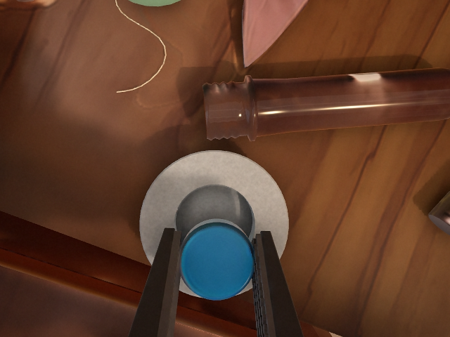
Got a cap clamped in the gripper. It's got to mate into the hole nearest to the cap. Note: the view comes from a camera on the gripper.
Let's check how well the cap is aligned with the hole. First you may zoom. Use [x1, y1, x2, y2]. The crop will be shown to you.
[70, 77, 330, 337]
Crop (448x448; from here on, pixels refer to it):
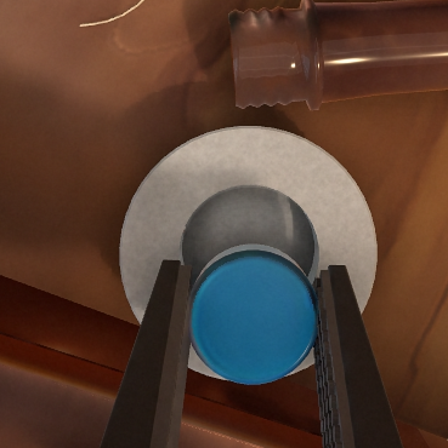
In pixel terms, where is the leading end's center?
(252, 304)
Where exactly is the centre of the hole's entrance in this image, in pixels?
(249, 254)
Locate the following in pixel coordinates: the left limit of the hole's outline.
(178, 255)
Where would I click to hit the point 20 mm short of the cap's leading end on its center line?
(253, 317)
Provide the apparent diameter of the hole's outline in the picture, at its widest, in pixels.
141 px
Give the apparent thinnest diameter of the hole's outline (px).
138 px
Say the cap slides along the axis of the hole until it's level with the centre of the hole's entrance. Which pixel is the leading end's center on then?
(252, 302)
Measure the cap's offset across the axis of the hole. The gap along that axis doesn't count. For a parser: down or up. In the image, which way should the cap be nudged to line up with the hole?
up
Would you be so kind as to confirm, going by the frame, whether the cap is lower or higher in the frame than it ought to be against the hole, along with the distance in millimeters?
Lower, 13 mm
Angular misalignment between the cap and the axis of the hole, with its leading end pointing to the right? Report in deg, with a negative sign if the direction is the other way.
1
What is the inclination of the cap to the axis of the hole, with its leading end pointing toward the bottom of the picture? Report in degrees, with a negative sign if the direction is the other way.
4
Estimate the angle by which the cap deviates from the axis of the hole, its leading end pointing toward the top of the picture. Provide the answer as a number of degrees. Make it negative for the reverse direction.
-4
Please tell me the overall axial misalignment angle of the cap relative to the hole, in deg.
4°
